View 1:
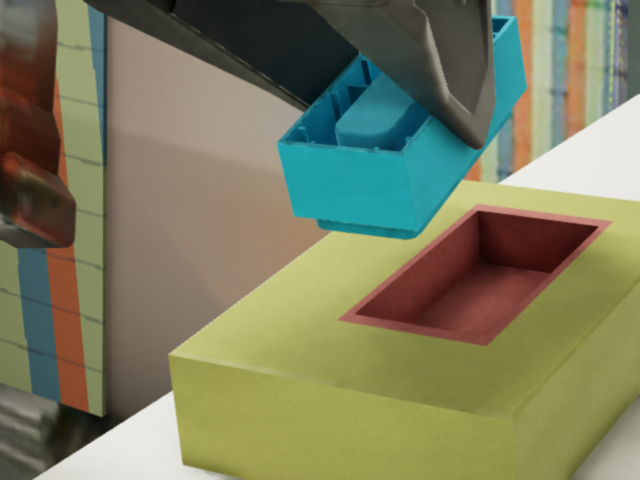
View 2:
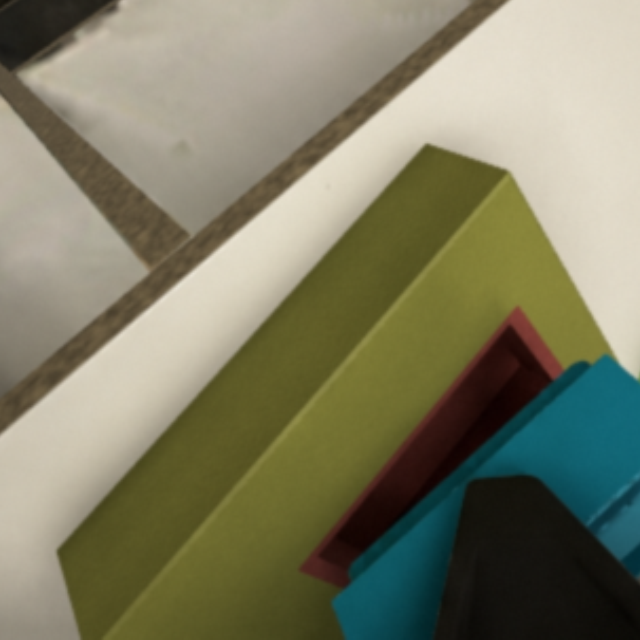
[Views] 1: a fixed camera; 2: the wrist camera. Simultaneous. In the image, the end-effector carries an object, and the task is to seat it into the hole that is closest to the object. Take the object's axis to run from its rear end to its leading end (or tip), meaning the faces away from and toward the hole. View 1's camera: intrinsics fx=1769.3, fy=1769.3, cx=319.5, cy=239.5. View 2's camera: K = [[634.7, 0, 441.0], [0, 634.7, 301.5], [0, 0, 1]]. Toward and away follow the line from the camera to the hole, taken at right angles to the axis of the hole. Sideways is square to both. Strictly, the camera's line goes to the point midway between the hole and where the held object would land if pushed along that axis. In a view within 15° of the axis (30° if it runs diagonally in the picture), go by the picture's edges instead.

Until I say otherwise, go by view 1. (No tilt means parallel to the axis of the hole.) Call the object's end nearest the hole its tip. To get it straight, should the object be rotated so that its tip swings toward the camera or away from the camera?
Toward the camera
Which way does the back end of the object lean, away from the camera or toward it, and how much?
Toward the camera, 10.0 degrees.
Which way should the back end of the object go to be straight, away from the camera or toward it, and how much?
Away from the camera, 10.0 degrees.
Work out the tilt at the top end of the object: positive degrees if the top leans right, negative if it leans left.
-5.9°
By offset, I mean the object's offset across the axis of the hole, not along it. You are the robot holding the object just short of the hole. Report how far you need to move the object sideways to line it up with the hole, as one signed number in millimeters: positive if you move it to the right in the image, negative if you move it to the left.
+13.4 mm
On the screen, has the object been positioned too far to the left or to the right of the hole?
It has been positioned too far to the left.
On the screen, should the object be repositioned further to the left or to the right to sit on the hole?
It should be repositioned further to the right.
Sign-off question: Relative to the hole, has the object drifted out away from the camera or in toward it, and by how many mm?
Out away from the camera, 9.6 mm
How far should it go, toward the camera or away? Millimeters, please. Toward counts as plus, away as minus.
+9.6 mm
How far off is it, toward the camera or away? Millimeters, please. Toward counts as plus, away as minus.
-9.6 mm
